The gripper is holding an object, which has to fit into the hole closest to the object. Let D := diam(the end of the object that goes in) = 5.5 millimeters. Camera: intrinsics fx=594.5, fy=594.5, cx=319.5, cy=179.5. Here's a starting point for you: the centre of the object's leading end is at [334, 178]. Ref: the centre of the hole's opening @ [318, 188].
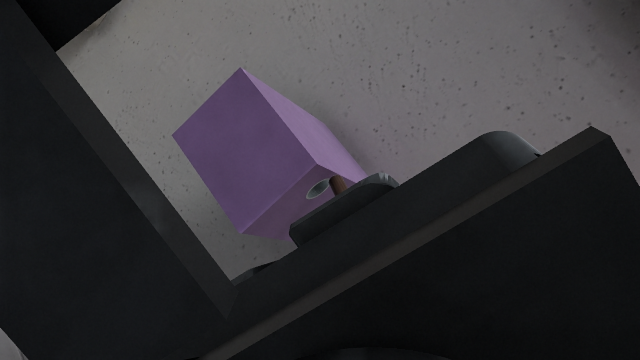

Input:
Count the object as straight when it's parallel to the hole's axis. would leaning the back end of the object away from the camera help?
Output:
yes

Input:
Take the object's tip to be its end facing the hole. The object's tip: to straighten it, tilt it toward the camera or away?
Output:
Toward, by 9°.

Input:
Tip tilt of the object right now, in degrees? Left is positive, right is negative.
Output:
-10°

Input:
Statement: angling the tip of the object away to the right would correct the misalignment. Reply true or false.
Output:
false

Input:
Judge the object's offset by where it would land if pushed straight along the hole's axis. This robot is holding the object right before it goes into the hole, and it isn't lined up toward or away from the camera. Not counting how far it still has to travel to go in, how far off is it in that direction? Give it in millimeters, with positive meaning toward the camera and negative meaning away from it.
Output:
+4.3 mm

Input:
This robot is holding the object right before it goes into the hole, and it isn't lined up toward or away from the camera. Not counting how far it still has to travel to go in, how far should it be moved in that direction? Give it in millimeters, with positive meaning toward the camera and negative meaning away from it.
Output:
-4.3 mm

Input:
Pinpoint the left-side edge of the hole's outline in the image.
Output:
[308, 197]

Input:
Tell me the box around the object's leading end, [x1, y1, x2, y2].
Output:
[327, 173, 341, 182]

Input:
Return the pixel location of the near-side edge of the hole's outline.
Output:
[315, 185]

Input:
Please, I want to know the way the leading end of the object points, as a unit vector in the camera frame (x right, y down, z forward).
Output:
[-0.39, -0.78, 0.49]

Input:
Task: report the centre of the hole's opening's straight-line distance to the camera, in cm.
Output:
19.8 cm

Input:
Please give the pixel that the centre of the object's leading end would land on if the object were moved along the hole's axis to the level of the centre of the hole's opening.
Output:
[330, 173]
